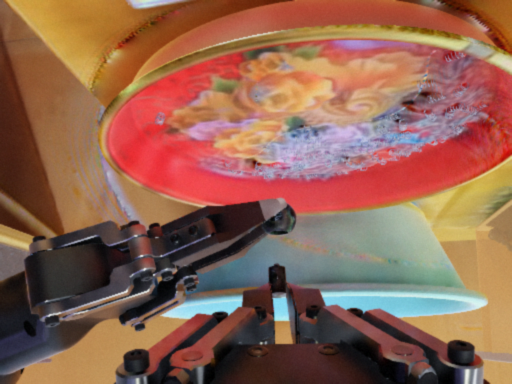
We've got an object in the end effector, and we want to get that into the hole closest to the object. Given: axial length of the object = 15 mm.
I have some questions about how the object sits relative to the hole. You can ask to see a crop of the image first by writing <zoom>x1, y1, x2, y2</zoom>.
<zoom>210, 210, 330, 330</zoom>
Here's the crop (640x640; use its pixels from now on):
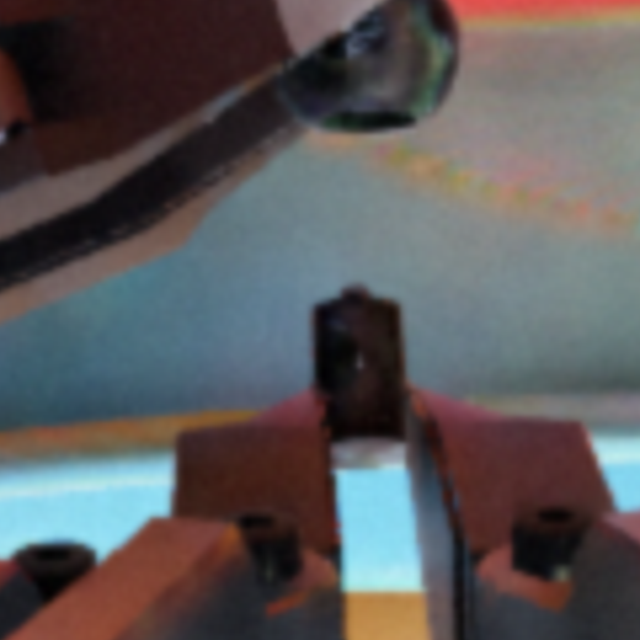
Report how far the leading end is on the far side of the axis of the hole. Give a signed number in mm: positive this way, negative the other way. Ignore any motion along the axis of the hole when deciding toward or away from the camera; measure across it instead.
-0.2
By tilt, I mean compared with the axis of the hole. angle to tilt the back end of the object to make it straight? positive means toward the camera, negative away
-11°
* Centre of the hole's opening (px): (367, 121)
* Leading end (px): (355, 289)
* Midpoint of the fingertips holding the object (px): (359, 403)
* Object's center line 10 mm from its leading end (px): (360, 395)
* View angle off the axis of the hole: 77°
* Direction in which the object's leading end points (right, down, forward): [-0.03, -0.88, 0.48]
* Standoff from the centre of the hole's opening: 15.6 mm
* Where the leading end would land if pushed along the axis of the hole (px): (349, 121)
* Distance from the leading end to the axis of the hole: 1.7 mm
